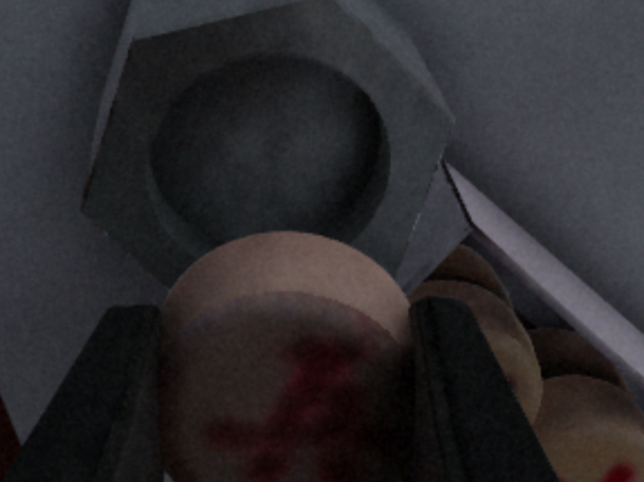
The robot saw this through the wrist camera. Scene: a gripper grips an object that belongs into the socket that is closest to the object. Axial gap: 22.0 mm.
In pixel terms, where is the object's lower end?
(286, 341)

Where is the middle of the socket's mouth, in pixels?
(269, 167)

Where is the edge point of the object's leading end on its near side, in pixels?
(270, 223)

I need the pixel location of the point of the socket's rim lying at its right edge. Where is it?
(390, 148)

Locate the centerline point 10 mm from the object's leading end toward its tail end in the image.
(285, 420)

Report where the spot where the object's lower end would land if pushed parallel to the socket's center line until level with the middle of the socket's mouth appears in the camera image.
(269, 213)

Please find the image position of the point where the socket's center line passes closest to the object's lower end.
(286, 286)

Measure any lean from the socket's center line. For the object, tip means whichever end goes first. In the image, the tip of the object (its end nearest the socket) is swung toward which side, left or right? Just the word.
right

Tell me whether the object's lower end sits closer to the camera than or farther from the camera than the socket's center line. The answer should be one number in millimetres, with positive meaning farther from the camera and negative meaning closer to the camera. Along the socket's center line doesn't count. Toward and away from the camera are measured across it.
6.1

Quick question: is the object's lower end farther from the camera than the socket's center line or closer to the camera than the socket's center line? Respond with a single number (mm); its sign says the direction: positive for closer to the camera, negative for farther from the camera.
-6.1
